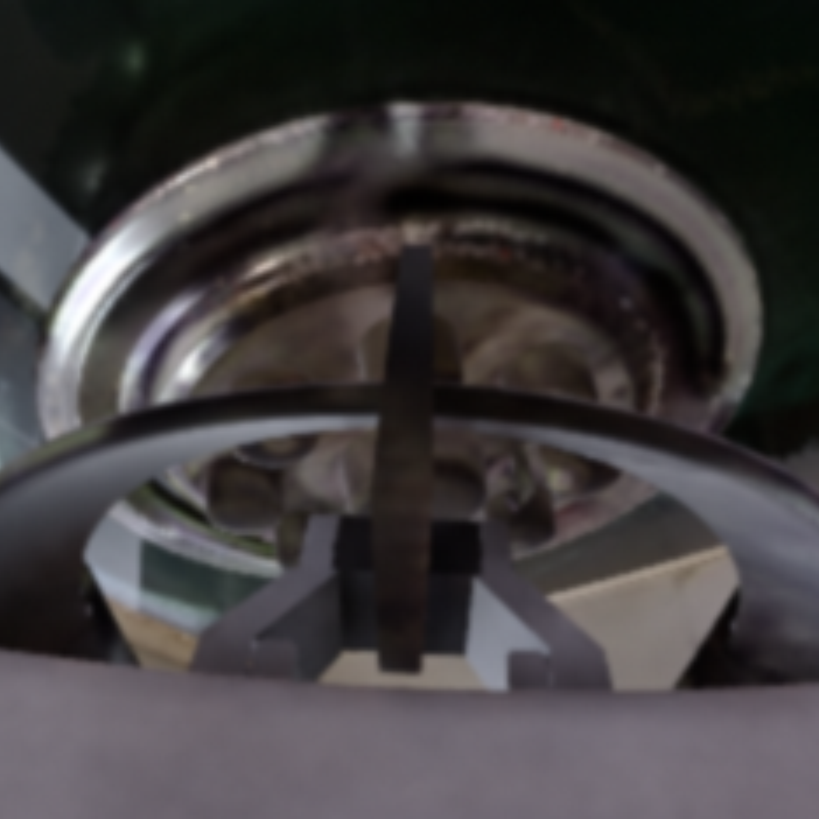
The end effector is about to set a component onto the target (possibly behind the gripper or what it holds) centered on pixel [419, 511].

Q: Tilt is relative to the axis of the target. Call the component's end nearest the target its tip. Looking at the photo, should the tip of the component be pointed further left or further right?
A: It should be pointed further left.
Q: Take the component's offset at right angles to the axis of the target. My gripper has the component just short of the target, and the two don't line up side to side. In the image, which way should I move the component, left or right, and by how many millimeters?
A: Right, 5 mm
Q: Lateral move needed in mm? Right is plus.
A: 5 mm
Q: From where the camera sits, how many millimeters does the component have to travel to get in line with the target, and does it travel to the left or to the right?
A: 5 mm, to the right
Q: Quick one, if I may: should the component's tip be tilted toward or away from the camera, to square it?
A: Toward
